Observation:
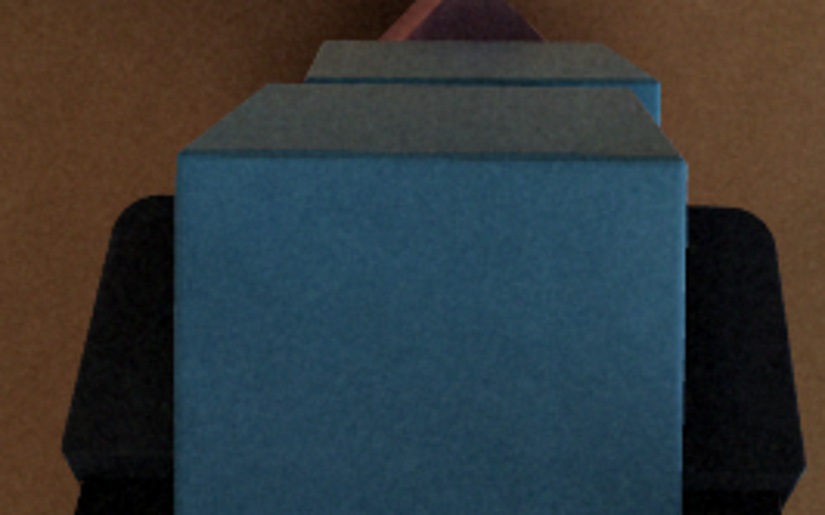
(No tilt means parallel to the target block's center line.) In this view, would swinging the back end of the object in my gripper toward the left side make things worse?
Yes
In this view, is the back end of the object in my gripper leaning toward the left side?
Yes
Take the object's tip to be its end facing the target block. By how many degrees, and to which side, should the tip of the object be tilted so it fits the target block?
4° to the left
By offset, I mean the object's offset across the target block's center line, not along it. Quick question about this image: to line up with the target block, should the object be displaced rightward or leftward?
It should be displaced rightward.
